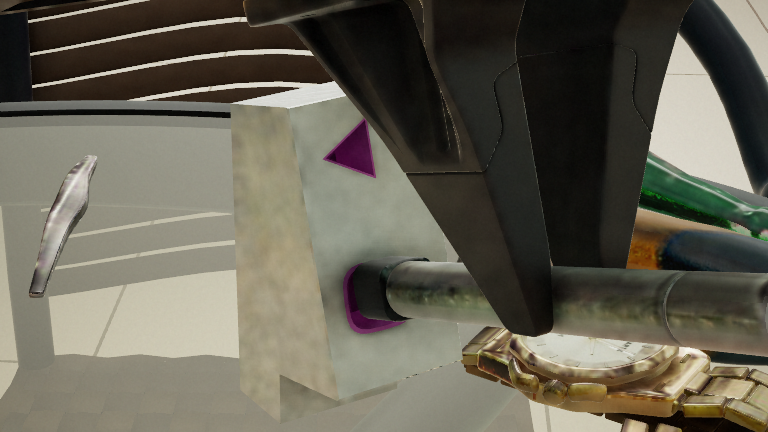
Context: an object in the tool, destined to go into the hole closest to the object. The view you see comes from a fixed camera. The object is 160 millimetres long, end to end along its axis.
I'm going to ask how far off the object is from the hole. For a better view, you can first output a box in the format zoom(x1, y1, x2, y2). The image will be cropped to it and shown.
zoom(320, 200, 520, 400)
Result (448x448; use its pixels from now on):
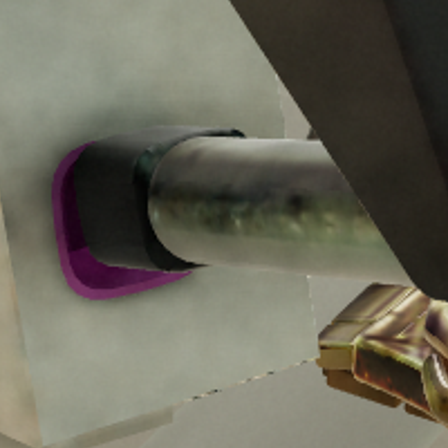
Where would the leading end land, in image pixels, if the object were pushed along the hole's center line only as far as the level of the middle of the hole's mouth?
(131, 194)
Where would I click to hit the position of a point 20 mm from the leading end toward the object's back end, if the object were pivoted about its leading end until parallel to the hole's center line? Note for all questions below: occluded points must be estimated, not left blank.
(232, 223)
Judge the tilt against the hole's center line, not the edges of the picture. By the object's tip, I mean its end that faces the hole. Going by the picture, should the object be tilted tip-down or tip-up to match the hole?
tip-up
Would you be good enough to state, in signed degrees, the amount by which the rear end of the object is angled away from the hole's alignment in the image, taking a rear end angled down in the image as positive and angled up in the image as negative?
-6°
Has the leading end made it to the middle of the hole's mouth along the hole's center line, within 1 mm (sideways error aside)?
yes
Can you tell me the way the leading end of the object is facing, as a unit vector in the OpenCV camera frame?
[-0.47, 0.01, 0.88]
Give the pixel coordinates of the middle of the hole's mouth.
(131, 212)
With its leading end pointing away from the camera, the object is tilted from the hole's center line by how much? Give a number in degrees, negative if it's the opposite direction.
2
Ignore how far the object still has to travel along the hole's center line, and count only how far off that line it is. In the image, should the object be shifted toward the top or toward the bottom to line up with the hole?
Toward the bottom
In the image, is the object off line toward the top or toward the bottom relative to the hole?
Toward the top
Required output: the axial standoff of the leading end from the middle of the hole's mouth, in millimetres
0.9
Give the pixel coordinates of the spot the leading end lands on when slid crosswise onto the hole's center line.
(135, 213)
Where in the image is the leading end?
(135, 195)
